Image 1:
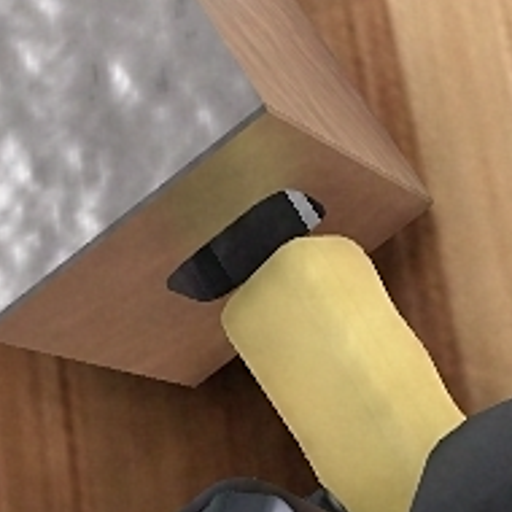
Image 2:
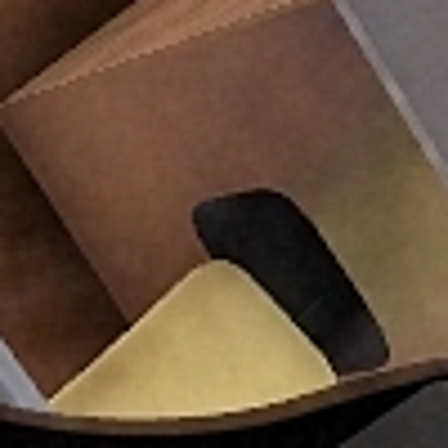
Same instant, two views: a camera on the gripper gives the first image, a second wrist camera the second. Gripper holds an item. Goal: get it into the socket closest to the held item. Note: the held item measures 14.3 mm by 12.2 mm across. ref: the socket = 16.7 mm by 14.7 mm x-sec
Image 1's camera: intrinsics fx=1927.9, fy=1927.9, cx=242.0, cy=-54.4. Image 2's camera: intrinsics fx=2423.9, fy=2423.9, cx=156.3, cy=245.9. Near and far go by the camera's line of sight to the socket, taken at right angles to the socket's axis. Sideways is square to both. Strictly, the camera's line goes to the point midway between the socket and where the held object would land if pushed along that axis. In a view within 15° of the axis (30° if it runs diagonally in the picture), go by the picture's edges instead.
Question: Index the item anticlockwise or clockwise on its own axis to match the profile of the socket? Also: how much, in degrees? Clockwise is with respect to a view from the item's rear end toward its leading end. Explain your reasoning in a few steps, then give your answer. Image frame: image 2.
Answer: Across its leading end, its midline runs from [205, 266] to [328, 399]
Matched to the socket, that would run from [219, 258] to [313, 405]
So it's rolled about 20° anticlockwise
Answer: Clockwise, 20°

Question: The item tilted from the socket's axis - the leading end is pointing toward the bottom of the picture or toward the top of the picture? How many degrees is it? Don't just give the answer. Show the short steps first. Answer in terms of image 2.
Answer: Leading end at [267, 332]
10 mm back along its center line: [177, 412]
If it were straight, that would be at [178, 411]
The difference has a component of 0.1 px toward the bottom of the picture
At about 13.78 px/mm, that's 0.1 / 13.78 = 0.0 mm
Its rear end leans asin(0.0 / 10) = 0° that way
Answer: 0°

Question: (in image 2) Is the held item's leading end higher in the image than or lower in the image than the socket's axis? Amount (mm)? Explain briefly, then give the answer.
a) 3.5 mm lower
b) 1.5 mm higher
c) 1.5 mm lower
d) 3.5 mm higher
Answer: Leading end at [267, 332], socket at [289, 285]
Gap along the axis ≈ 3.8 mm
Pushed straight in, it lands at [299, 303]
Its miss has a component of 20.3 px toward the bottom of the picture
Scale that way ≈ 13.28 px/mm
Offset = 20.3 / 13.28 = 1.5 mm
Answer: c
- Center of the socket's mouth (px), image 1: [246, 247]
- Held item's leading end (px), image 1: [278, 268]
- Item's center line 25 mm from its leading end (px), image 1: [416, 481]
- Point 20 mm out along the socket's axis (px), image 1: [349, 413]
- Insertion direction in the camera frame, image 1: [-0.49, -0.73, 0.48]
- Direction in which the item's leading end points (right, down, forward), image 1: [-0.51, -0.73, 0.46]
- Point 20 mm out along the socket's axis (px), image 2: [110, 443]
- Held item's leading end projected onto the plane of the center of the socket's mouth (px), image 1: [259, 237]
